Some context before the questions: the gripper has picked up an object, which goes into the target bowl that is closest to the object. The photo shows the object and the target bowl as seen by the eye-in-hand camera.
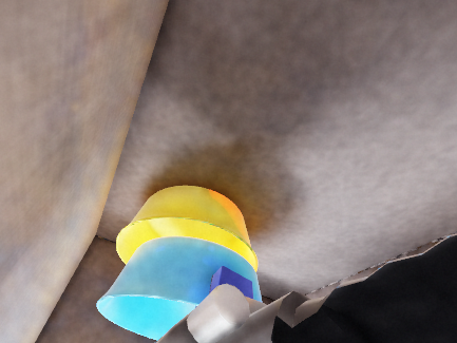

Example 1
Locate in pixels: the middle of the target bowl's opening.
[185, 261]

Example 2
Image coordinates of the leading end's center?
[194, 267]

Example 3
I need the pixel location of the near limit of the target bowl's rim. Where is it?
[191, 218]

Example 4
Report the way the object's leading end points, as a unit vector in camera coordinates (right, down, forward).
[0.18, -0.71, 0.68]

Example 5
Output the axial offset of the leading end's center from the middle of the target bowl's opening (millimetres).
6.2 mm

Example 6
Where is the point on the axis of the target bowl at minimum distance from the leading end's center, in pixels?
[184, 268]

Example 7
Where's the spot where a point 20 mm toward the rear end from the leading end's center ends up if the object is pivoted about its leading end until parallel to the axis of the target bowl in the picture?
[191, 292]

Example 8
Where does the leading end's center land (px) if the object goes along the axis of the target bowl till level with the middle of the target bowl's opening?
[195, 260]

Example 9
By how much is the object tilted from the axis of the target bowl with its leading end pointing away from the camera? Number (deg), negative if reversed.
-4

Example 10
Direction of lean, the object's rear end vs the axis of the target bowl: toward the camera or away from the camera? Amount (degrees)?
away, 4°

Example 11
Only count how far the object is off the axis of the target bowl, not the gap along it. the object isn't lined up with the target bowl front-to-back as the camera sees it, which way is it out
forward, toward the camera

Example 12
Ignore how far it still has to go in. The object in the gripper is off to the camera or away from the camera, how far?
To the camera, 4.9 mm.

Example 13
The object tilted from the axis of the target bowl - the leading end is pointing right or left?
right

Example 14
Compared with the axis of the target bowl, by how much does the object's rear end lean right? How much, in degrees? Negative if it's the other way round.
-3
